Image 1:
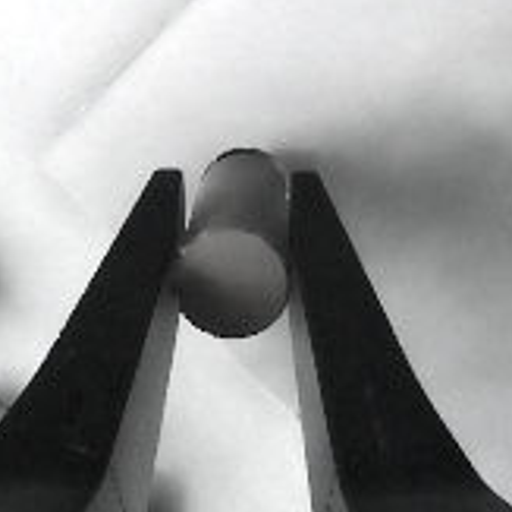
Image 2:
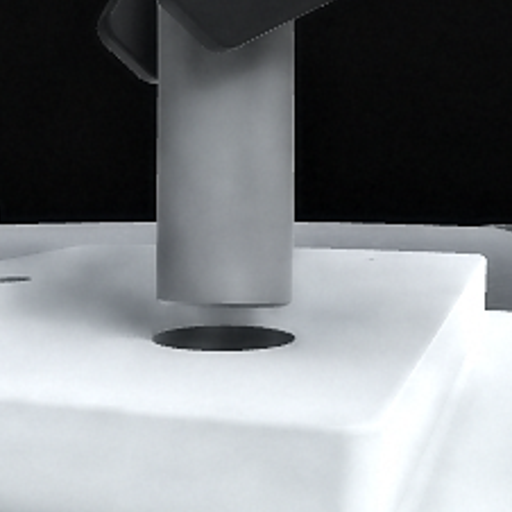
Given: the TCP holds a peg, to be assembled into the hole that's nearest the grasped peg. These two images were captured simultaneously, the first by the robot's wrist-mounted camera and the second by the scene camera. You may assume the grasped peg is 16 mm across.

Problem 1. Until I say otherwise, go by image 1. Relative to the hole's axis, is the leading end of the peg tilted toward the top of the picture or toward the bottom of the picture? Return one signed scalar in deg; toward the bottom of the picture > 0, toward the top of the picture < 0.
-4

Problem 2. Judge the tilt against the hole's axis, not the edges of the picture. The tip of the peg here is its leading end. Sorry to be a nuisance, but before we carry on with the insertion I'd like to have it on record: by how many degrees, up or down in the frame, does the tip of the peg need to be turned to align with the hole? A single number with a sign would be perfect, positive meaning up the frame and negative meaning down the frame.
-4°

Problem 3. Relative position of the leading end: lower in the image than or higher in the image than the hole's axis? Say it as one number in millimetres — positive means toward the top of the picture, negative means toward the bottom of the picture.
-0.1
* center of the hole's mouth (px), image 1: x=246, y=193
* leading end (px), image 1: x=243, y=197
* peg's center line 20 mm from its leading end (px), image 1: x=239, y=226
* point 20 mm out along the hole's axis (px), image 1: x=233, y=214
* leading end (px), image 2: x=224, y=303
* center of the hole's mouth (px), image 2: x=223, y=336
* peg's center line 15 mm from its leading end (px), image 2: x=225, y=176
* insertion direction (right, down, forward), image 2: [0.03, 0.98, 0.20]
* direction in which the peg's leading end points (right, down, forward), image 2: [-0.01, 0.99, 0.12]
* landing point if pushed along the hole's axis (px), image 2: x=224, y=336
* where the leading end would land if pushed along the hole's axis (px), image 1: x=245, y=193

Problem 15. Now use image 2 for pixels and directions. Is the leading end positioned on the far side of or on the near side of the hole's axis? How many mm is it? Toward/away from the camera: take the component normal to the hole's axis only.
near side, 0.1 mm

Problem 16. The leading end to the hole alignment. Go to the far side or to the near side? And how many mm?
far side, 0.1 mm
